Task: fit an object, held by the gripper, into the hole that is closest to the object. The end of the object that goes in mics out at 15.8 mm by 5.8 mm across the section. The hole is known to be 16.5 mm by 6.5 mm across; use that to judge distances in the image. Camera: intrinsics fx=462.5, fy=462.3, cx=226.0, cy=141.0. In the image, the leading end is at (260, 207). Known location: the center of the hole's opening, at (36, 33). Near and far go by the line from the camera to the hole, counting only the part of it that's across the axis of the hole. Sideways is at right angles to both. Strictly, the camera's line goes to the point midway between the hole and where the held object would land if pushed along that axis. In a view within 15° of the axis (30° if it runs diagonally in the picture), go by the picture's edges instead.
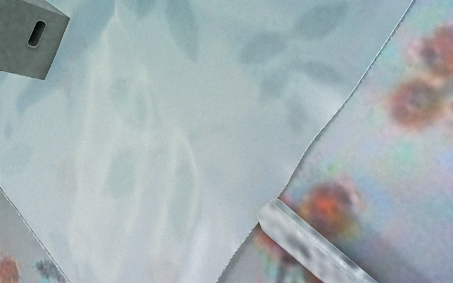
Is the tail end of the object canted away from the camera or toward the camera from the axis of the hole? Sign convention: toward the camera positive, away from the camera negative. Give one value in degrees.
-5

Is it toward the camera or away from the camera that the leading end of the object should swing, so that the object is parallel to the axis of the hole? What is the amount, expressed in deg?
5° away

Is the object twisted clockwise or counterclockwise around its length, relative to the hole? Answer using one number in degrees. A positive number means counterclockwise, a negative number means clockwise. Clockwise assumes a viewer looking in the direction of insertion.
16

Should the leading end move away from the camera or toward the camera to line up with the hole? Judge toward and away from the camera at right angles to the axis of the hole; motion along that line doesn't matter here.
Toward

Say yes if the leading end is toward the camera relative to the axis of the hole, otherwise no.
No

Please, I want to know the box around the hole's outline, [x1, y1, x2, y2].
[28, 21, 45, 46]

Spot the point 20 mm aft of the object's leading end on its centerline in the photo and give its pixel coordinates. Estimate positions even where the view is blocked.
(296, 238)

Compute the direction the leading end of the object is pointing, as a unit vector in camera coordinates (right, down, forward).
[-0.72, -0.57, 0.39]

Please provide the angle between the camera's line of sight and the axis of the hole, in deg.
37

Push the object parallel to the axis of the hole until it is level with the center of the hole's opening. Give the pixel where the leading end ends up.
(41, 33)

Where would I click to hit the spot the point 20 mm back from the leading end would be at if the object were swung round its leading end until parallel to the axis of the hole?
(296, 236)

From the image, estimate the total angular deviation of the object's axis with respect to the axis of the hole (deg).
5

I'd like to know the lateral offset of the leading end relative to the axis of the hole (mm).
2.7
